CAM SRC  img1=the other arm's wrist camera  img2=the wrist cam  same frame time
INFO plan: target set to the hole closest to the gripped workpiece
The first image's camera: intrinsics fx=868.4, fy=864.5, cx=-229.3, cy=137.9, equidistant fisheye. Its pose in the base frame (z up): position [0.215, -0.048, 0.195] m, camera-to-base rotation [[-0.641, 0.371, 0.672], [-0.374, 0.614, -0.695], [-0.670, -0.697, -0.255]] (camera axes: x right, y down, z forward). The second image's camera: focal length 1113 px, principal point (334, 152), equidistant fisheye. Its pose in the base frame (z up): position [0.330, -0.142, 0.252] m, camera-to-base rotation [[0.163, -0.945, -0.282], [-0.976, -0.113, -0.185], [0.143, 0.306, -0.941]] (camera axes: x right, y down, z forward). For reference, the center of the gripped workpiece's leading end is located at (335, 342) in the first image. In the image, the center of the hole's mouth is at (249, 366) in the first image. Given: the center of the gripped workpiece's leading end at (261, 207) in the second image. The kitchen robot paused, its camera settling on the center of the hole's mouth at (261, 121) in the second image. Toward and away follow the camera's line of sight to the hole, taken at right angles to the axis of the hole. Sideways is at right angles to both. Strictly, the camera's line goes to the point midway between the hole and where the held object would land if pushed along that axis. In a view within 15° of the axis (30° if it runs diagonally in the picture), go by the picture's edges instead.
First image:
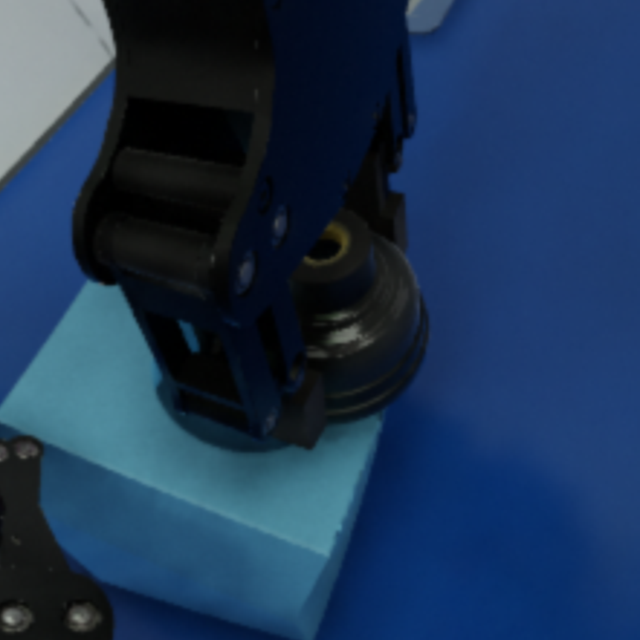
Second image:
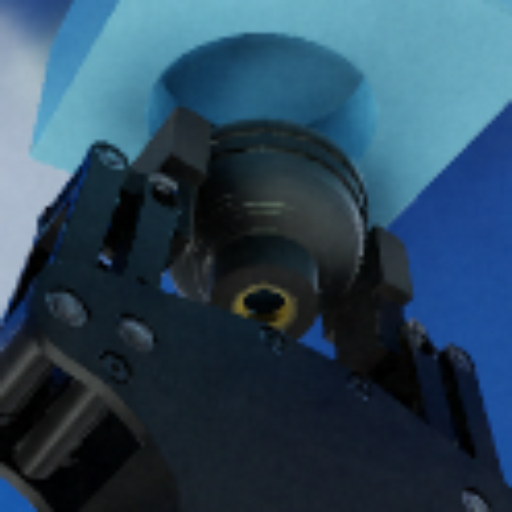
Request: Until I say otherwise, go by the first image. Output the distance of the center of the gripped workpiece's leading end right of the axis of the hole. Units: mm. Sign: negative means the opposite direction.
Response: 17.4
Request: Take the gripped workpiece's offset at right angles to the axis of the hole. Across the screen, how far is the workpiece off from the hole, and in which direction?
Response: 17.4 mm to the right
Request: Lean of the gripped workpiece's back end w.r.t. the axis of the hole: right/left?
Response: left
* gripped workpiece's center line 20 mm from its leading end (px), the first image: (327, 281)
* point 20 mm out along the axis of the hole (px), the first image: (260, 304)
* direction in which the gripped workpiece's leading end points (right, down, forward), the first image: [0.51, 0.74, 0.44]
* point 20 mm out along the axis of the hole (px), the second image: (261, 202)
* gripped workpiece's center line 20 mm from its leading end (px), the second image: (263, 270)
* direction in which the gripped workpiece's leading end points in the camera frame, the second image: [-0.06, -0.52, 0.85]
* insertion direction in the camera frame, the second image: [-0.05, -0.73, 0.69]
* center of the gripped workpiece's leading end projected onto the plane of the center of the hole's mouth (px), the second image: (261, 188)
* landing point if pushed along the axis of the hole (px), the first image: (331, 357)
